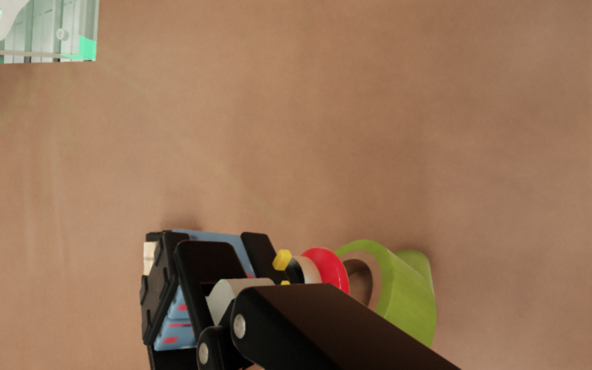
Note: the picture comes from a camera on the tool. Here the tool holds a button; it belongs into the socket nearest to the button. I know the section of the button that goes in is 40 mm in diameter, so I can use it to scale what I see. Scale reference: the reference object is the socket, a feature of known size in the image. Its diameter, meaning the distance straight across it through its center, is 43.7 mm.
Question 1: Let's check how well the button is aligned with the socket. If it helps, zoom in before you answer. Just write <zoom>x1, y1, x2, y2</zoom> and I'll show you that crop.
<zoom>100, 20, 450, 370</zoom>
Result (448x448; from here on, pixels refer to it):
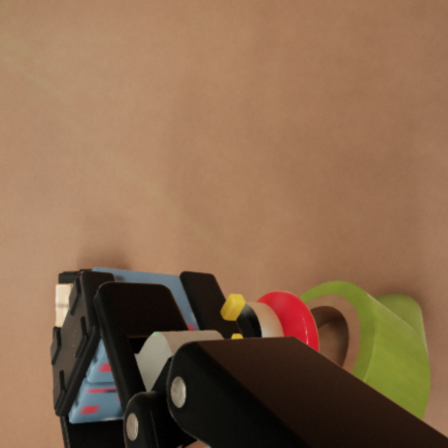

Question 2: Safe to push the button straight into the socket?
No. Swing the button's rear end 24 degrees up in the image and 11 degrees away from the camera, pivoting on its leading end. Then push it straight in.
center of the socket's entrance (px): (305, 355)
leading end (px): (288, 344)
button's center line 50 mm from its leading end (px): (168, 343)
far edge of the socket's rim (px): (280, 339)
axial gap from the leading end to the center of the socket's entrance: 9.3 mm
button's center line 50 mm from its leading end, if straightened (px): (184, 276)
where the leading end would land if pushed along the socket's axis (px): (305, 355)
